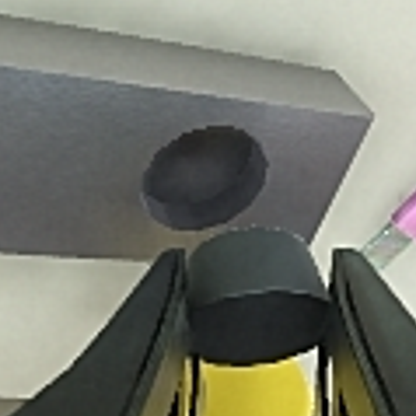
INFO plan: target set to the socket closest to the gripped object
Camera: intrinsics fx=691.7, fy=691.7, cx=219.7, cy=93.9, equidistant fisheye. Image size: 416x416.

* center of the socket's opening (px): [205, 181]
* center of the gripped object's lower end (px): [246, 260]
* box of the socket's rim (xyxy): [141, 125, 267, 230]
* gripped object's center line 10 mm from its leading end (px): [254, 321]
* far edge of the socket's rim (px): [226, 222]
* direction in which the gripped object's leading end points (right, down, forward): [-0.09, -0.69, 0.72]
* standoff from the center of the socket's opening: 19 mm
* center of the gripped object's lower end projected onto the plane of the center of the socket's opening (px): [206, 179]

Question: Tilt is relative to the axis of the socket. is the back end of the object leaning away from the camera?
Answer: yes

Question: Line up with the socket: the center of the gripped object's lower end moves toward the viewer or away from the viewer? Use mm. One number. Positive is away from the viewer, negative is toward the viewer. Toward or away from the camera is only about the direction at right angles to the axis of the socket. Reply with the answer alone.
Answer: 0

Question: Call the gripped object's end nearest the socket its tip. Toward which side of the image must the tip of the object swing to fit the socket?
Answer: Left

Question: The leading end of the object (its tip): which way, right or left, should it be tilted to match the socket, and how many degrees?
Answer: Left, 16°
